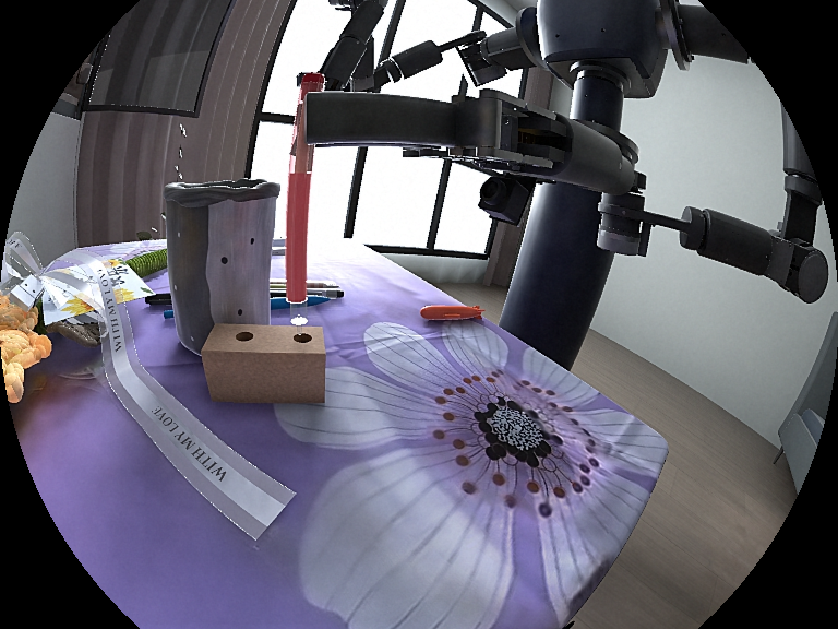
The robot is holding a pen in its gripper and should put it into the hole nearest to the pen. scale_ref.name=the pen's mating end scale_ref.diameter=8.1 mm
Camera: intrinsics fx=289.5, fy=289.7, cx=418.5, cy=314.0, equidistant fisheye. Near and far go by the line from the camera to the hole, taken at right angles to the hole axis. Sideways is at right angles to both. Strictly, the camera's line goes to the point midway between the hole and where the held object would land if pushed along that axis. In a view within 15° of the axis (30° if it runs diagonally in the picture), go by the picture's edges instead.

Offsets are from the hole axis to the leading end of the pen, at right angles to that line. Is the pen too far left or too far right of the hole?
left
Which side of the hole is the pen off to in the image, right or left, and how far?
Left, 1.4 mm
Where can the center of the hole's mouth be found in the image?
(302, 337)
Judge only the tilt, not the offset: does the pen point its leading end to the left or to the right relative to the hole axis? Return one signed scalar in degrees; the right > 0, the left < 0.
3.5
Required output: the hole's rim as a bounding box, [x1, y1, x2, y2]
[293, 333, 312, 342]
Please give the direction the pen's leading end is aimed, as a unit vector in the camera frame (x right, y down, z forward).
[-0.14, 0.90, 0.41]
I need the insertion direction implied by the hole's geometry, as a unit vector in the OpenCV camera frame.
[-0.19, 0.91, 0.38]
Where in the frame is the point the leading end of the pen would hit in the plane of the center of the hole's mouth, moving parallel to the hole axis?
(299, 334)
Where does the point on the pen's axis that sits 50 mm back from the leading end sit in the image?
(298, 234)
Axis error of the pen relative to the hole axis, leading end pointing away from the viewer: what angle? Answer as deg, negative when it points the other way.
0.9
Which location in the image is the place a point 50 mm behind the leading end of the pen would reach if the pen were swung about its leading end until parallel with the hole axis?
(305, 234)
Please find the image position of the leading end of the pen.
(299, 334)
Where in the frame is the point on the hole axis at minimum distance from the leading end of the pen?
(302, 337)
